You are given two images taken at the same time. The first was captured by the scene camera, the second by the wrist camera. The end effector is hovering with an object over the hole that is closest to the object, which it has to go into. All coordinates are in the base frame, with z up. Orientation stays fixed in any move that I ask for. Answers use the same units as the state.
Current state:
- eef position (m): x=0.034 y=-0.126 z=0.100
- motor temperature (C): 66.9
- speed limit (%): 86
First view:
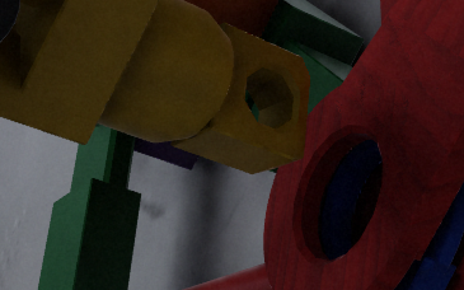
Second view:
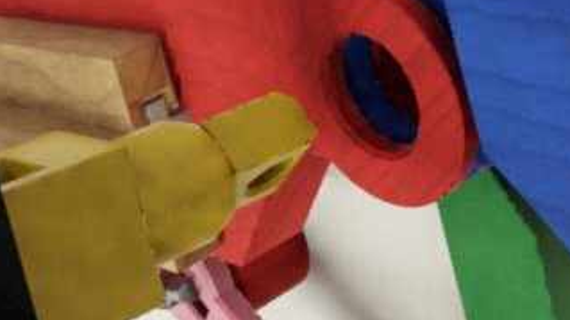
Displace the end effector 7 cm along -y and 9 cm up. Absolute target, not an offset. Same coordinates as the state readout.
x=0.034 y=-0.196 z=0.190
